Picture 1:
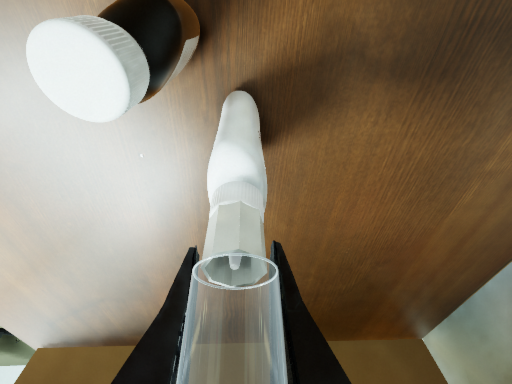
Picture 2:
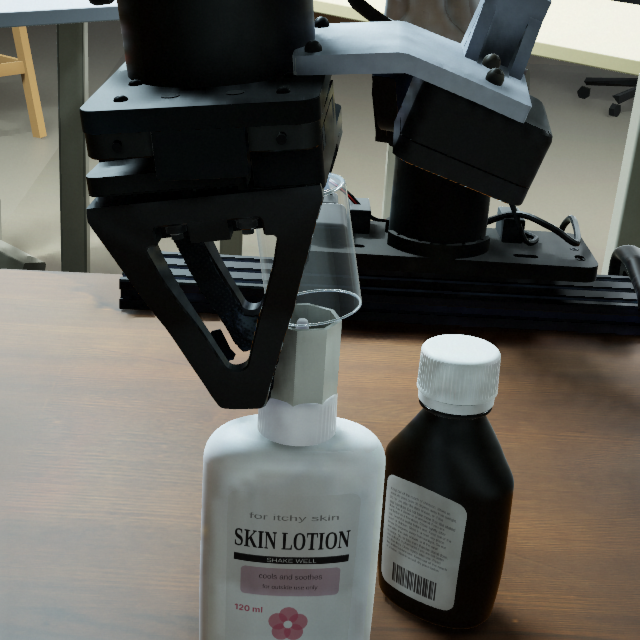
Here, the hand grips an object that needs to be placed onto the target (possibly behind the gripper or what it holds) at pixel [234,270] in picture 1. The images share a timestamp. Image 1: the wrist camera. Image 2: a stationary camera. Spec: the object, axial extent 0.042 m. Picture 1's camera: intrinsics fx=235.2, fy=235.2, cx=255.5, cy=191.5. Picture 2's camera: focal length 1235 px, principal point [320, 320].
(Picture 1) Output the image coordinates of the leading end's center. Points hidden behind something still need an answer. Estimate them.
[235, 272]
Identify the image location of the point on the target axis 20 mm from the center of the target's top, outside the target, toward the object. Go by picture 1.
[232, 325]
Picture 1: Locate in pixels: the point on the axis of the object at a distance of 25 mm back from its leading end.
[233, 355]
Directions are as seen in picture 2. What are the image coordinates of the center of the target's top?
[303, 316]
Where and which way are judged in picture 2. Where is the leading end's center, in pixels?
[314, 308]
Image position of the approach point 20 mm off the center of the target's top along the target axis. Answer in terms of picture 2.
[306, 258]
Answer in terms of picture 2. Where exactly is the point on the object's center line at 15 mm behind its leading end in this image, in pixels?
[308, 264]
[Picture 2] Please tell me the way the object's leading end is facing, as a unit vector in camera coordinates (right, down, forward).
[0.12, 0.92, 0.37]
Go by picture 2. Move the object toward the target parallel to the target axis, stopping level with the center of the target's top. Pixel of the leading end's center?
[314, 318]
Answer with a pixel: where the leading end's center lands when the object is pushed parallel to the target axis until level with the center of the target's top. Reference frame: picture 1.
[236, 264]
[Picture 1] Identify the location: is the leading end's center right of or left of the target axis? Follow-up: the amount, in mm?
Right, 0.6 mm
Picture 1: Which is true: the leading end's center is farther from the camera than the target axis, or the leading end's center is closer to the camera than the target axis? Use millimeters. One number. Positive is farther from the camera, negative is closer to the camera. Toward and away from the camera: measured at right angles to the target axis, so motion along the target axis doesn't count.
-3.6
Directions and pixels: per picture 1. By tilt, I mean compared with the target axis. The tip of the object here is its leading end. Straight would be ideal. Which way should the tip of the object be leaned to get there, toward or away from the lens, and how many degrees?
Away from the lens, 10°
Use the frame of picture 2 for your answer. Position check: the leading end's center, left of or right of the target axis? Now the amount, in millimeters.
Right, 3.6 mm
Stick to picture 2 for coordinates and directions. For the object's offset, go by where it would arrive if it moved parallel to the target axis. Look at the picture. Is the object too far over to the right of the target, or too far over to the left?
right
